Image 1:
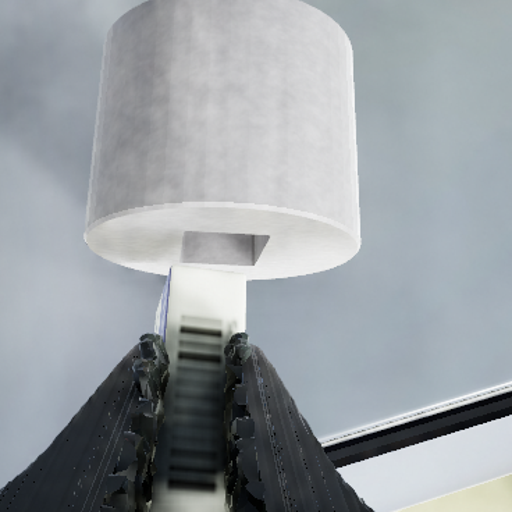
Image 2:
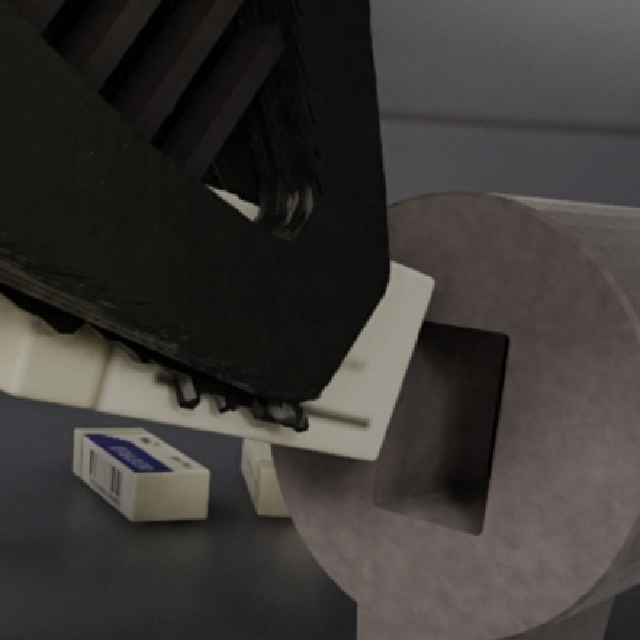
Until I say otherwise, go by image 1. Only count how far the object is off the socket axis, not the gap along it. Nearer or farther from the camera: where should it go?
farther
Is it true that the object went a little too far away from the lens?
No
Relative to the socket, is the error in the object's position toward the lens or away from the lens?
Toward the lens
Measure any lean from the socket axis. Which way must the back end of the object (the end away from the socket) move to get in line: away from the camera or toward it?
Away from the camera
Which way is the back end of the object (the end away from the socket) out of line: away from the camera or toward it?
Toward it
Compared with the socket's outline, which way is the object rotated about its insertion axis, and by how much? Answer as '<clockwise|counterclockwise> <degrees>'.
clockwise 6
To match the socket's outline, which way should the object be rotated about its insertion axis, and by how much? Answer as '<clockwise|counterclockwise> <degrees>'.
counterclockwise 6
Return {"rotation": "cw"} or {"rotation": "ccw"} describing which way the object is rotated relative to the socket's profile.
{"rotation": "cw"}
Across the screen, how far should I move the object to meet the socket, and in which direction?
3.3 mm to the right
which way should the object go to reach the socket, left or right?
right
